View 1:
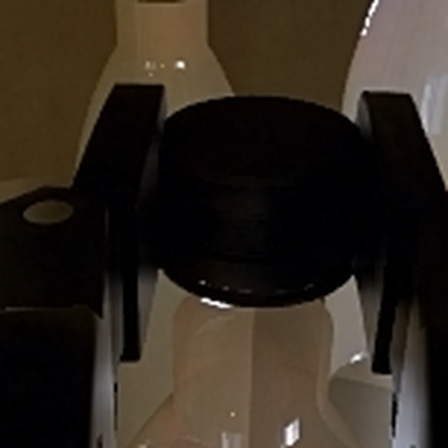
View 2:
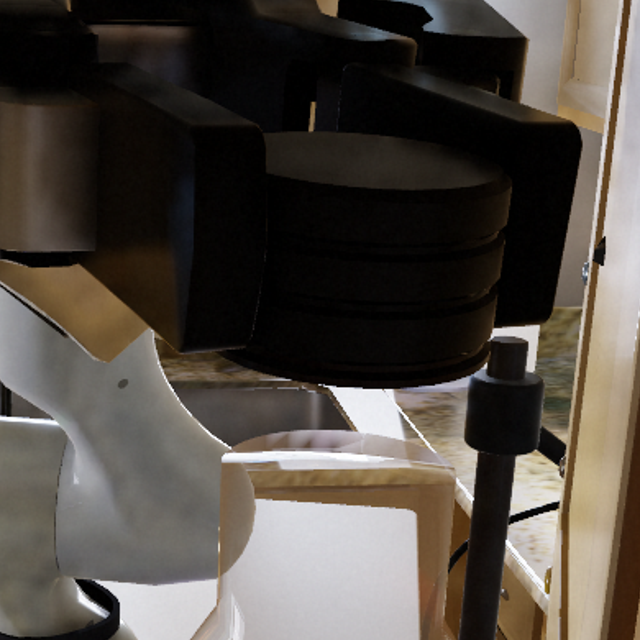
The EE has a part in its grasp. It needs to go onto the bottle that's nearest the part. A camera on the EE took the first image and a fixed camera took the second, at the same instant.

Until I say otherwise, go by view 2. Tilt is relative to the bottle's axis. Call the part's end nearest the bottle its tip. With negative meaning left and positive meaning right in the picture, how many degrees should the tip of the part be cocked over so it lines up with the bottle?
2°

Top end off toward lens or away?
toward

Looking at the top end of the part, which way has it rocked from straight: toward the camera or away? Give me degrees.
Toward the camera, 3°

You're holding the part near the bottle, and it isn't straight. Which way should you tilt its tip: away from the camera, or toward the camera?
toward
